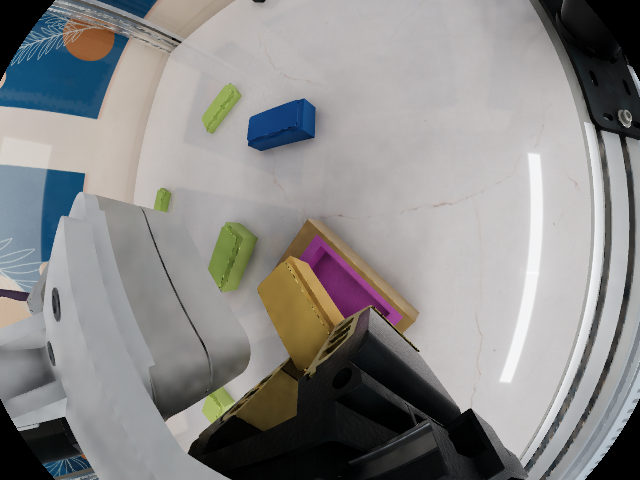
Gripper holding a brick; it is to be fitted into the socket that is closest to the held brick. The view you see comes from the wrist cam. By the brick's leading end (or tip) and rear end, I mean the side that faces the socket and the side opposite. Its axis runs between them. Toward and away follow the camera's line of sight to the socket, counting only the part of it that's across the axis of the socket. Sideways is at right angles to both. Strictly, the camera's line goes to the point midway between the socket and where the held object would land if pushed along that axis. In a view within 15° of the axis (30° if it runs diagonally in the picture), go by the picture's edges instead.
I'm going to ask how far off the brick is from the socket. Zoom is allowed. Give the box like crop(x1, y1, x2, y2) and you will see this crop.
crop(210, 170, 440, 400)
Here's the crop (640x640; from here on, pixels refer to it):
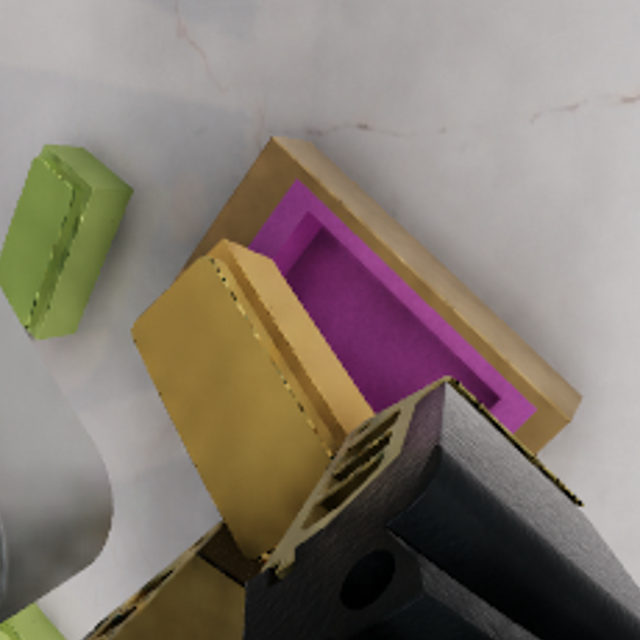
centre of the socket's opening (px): (358, 350)
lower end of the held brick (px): (289, 409)
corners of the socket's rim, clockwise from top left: (308, 210), (501, 398), (407, 489), (237, 306)
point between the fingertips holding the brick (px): (326, 495)
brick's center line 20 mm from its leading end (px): (236, 403)
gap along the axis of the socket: 26 mm
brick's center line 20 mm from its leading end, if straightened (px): (236, 434)
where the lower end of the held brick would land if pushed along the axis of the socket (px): (343, 382)

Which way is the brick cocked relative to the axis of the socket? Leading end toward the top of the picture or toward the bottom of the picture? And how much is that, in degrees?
down, 16°

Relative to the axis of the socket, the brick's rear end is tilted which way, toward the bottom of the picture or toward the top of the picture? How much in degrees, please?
up, 16°

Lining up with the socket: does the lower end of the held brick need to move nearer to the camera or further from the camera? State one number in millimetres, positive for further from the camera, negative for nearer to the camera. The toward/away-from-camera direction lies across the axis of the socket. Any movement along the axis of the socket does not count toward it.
-8

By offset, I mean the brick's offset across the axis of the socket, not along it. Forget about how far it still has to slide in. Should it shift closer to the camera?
Yes

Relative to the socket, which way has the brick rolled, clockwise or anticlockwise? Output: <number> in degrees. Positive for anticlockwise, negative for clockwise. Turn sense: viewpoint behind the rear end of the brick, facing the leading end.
-5

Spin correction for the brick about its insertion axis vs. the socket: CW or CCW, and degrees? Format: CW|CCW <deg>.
CCW 5
